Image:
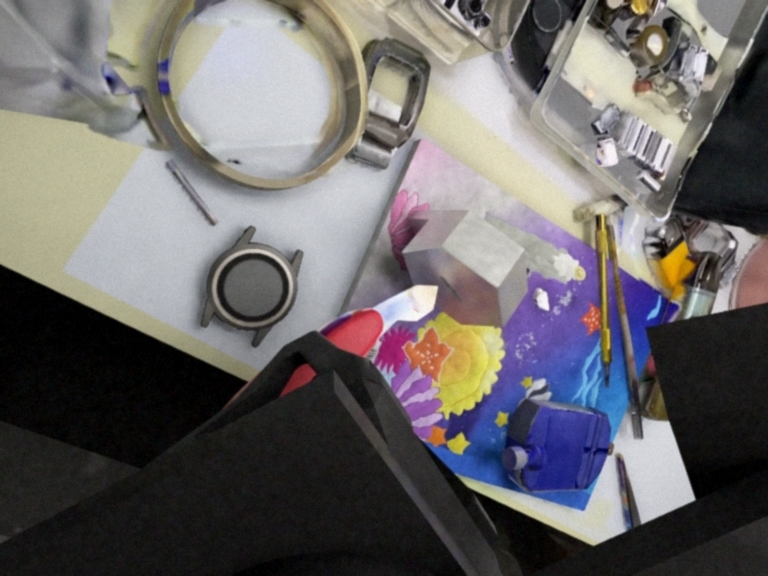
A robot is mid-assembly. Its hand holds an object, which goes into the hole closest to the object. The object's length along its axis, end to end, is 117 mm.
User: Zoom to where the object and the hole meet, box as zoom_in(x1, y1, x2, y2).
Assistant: zoom_in(300, 210, 490, 400)
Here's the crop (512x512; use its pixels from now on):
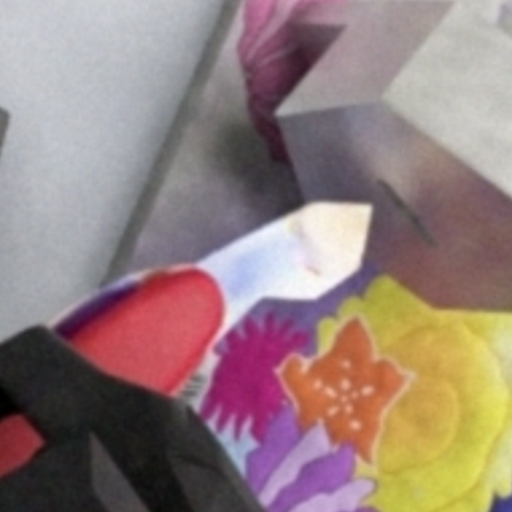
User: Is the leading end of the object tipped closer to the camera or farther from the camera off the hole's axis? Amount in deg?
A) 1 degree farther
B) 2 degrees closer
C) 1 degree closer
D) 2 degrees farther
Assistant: D
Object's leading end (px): (371, 205)
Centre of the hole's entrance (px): (408, 214)
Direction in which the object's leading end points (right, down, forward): [0.74, -0.54, 0.39]
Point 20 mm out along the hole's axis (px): (339, 306)
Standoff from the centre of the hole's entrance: 2.3 mm
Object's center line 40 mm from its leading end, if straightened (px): (225, 396)
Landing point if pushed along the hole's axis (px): (379, 195)
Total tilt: 13 degrees
